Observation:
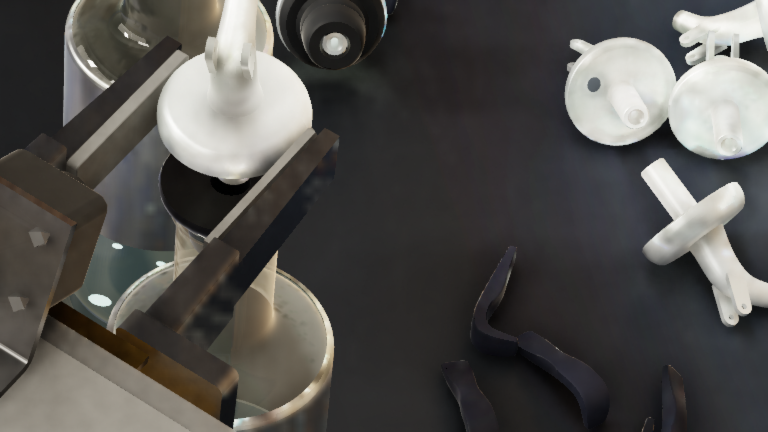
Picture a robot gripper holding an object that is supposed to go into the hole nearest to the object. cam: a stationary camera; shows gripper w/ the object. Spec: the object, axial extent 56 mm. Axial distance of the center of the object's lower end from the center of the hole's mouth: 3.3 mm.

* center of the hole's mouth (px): (230, 180)
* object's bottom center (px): (233, 171)
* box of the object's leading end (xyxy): [215, 157, 252, 186]
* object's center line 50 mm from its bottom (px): (235, 28)
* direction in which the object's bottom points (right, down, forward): [-0.05, 0.61, 0.79]
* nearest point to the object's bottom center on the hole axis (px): (231, 171)
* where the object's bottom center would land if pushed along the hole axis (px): (233, 181)
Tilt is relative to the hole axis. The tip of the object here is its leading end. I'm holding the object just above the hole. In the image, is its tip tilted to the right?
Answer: Yes
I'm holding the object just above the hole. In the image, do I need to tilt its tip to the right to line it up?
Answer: No
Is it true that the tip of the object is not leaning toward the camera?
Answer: Yes
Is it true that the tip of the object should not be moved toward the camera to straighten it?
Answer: No
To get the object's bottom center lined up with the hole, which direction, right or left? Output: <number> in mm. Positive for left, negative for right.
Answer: 1
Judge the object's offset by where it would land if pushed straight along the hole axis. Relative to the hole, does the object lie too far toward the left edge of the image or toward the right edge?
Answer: It lies too far toward the right edge.
